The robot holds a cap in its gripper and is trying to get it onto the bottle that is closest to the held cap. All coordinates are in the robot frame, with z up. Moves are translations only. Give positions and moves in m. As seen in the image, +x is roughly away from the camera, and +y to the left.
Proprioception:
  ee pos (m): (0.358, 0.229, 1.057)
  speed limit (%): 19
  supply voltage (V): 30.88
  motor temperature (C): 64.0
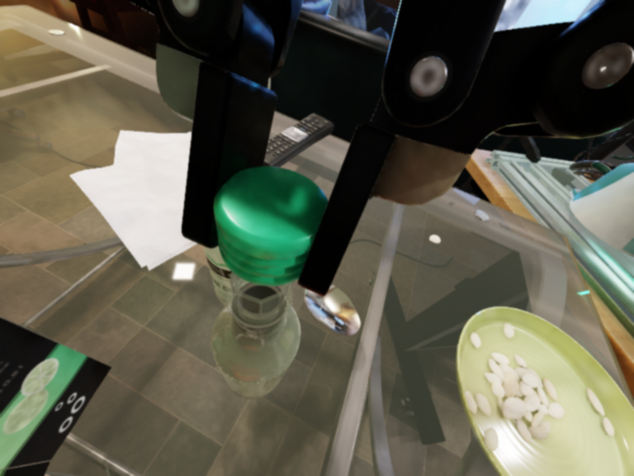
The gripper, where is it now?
(0.358, 0.229, 1.057)
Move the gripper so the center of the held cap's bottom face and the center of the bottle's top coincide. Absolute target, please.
(0.360, 0.231, 1.036)
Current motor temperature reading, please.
64.0 C
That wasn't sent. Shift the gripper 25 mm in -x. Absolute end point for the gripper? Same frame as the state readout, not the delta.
(0.333, 0.229, 1.057)
